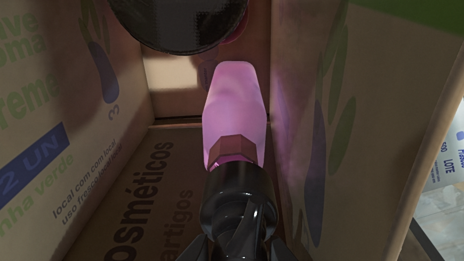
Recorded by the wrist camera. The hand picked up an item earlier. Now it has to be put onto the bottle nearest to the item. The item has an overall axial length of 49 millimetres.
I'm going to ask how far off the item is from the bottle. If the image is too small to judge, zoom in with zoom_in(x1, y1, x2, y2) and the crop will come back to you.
zoom_in(140, 81, 320, 261)
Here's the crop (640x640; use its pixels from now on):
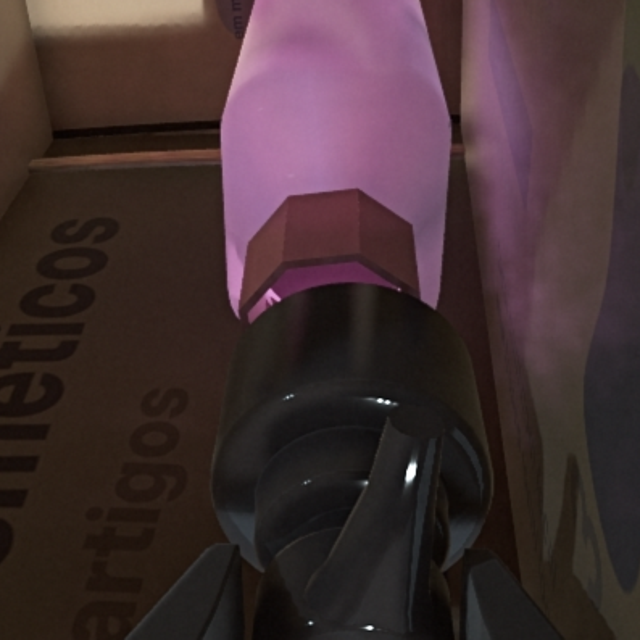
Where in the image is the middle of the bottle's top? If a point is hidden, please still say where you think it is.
[333, 333]
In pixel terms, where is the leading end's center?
[350, 387]
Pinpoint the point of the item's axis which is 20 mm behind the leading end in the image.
[351, 487]
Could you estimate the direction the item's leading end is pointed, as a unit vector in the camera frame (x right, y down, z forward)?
[0.01, -0.43, 0.90]
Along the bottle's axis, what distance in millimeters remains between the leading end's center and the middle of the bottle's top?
12.0 mm
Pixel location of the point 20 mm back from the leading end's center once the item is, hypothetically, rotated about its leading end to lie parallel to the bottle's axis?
[352, 494]
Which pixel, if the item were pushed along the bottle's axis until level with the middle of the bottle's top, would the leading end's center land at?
[349, 335]
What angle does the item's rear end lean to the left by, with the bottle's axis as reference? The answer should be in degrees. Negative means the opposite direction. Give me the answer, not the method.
0
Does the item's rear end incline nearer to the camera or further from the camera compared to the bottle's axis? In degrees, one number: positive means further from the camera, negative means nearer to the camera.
-4
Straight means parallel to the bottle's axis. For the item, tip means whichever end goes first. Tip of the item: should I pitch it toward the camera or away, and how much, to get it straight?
Toward, 4°
